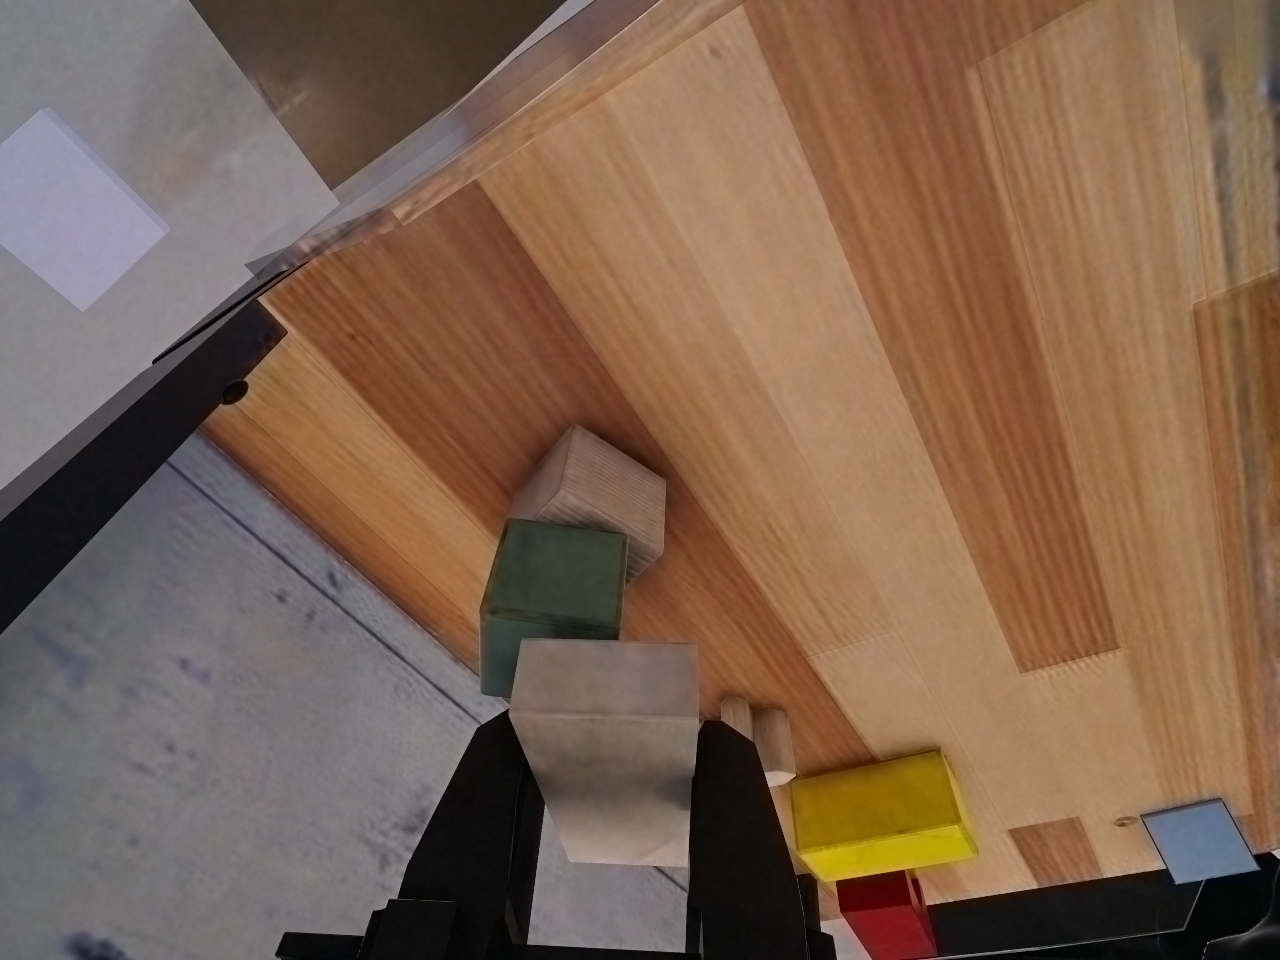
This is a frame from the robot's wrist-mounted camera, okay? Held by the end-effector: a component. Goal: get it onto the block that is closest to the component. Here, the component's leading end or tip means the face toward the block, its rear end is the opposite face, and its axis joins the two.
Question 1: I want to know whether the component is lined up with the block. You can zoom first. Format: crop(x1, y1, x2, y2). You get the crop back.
crop(280, 400, 840, 960)
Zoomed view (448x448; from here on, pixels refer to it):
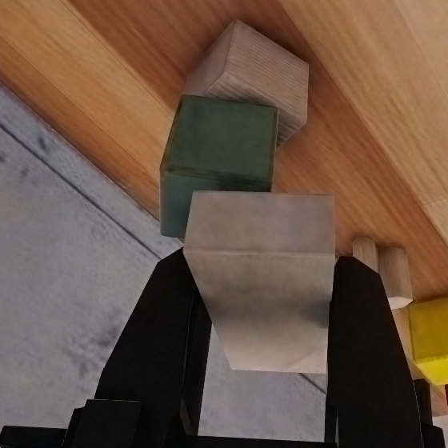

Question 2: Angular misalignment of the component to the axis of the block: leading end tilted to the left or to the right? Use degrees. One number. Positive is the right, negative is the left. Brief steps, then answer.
Leading end at (273, 273)
10 mm back along its center line: (271, 311)
If it were straight, that would be at (271, 308)
The difference has a component of 1.0 px to the right
At about 3.91 px/mm, that's 1.0 / 3.91 = 0.3 mm
Its rear end leans asin(0.3 / 10) = 2° that way, so its leading end points to the left
Final answer: -2

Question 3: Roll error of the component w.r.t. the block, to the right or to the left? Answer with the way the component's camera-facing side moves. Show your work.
Across its leading end, its midline runs from (219, 271) to (329, 275)
Matched to the block, that would run from (218, 267) to (328, 278)
So it's rolled about 9° to the left
Final answer: Left

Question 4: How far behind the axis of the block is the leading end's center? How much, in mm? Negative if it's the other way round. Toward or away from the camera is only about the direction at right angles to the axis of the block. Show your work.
Leading end at (273, 273), block at (212, 212)
Gap along the axis ≈ 8.5 mm
Pushed straight on, it lands at (276, 245)
Its miss has a component of 25.1 px away from the viewer
Scale that way ≈ 2.17 px/mm
Offset = 25.1 / 2.17 = 11.6 mm
Final answer: 11.6

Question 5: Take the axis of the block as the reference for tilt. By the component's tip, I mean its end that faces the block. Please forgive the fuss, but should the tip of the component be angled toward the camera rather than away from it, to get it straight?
No

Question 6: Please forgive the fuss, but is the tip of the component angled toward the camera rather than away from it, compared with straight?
Yes

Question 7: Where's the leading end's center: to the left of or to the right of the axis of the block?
Right

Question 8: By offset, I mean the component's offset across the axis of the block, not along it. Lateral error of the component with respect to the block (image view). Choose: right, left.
Right

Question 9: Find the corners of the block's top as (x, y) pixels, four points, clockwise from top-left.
(156, 168), (273, 183), (261, 251), (158, 238)

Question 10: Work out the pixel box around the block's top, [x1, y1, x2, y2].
[156, 168, 273, 251]
